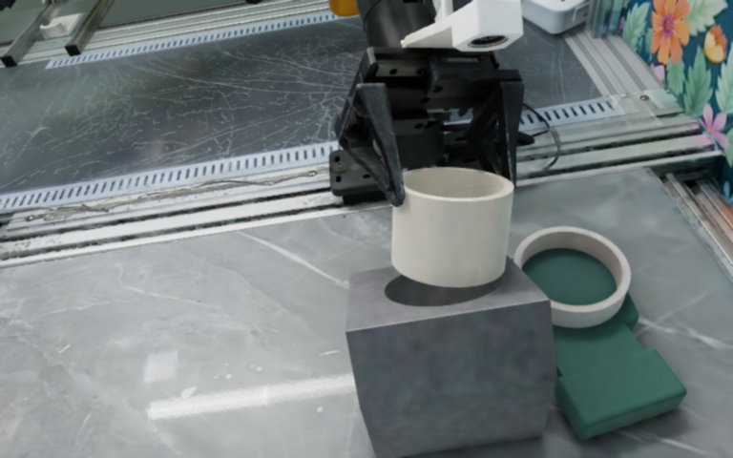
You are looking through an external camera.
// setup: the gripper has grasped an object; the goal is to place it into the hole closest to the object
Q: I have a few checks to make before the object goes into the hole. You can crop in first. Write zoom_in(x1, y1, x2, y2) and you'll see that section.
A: zoom_in(320, 100, 550, 330)
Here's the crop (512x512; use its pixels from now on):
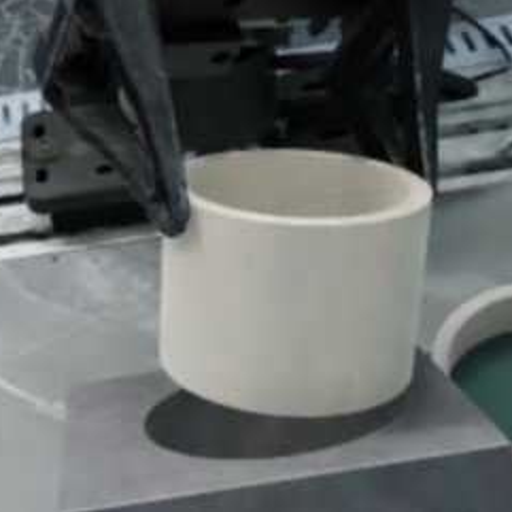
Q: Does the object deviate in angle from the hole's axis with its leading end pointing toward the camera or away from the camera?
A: away
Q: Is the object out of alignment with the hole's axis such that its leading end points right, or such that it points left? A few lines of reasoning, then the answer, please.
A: Leading end at (284, 358)
50 mm back along its center line: (294, 209)
If it were straight, that would be at (263, 206)
The difference has a component of 29.9 px right
At about 3.28 px/mm, that's 29.9 / 3.28 = 9.1 mm
Its rear end leans asin(9.1 / 50) = 10° that way, so its leading end points left
=> left
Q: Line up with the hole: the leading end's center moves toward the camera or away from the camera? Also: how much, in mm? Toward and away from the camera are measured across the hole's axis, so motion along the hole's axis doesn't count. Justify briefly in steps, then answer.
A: Leading end at (284, 358), hole at (273, 406)
Gap along the axis ≈ 12.1 mm
Pushed straight in, it lands at (289, 393)
Its miss has a component of 11.2 px away from the camera
Scale that way ≈ 1.06 px/mm
Offset = 11.2 / 1.06 = 10.6 mm
=> toward, 10.6 mm
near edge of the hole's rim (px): (279, 457)
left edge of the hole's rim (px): (143, 422)
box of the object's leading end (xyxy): [159, 310, 411, 416]
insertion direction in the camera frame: [0.16, 0.96, 0.23]
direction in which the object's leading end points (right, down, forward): [-0.01, 0.93, 0.37]
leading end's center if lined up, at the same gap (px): (268, 370)
